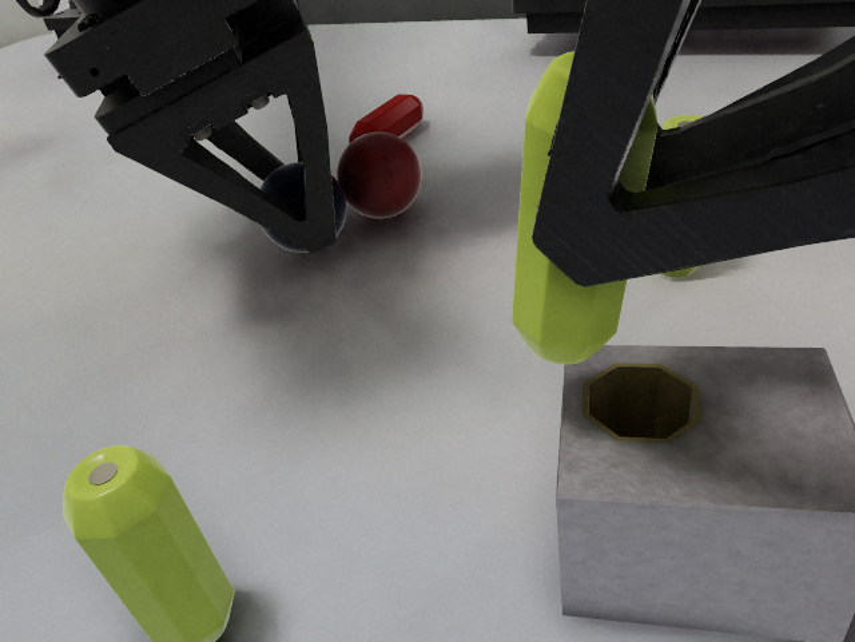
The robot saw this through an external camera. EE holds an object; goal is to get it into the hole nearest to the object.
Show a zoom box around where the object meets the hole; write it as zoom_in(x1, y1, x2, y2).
zoom_in(400, 140, 850, 590)
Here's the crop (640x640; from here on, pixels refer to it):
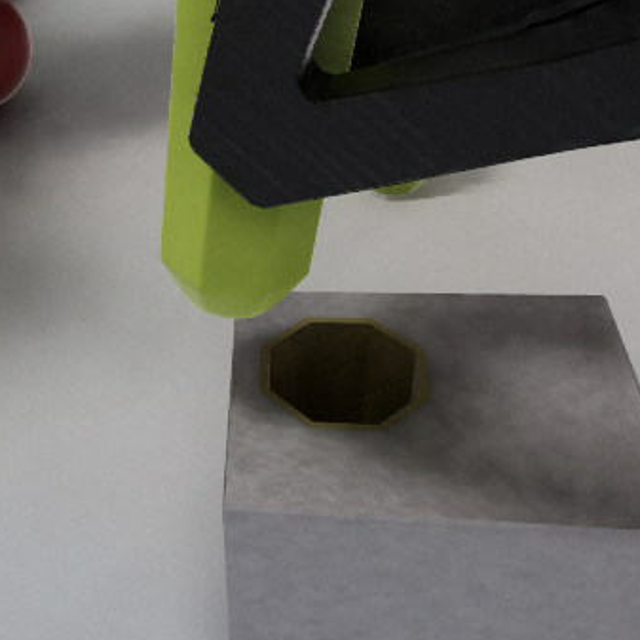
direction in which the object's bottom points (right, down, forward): [0.03, 0.77, 0.64]
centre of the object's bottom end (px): (229, 287)
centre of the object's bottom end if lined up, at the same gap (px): (346, 283)
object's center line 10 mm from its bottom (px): (236, 228)
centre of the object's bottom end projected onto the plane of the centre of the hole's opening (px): (232, 371)
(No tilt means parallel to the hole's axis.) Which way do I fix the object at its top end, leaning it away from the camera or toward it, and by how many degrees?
Away from the camera, 2°
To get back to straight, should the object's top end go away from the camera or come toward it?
Away
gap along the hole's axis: 15.5 mm
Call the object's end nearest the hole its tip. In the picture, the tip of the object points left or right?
left
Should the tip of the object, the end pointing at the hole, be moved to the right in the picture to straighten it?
Yes
